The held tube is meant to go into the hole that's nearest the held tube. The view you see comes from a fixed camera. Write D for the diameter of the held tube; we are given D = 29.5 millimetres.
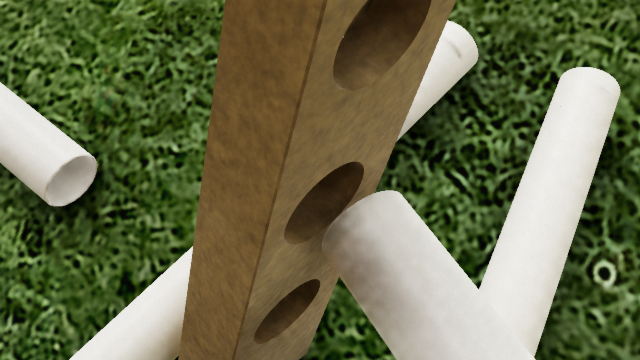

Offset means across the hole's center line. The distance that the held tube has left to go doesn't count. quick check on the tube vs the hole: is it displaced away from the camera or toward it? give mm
away from the camera, 20.1 mm
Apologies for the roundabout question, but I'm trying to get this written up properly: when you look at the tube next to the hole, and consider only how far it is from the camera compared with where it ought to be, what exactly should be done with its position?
Move it closer to the camera
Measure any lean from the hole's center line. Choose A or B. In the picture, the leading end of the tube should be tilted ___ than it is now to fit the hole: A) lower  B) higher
A
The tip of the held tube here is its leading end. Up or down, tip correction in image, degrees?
Down 9°
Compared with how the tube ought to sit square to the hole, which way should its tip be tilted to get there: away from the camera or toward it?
Toward it
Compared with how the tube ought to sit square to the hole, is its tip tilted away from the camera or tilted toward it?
Away from the camera
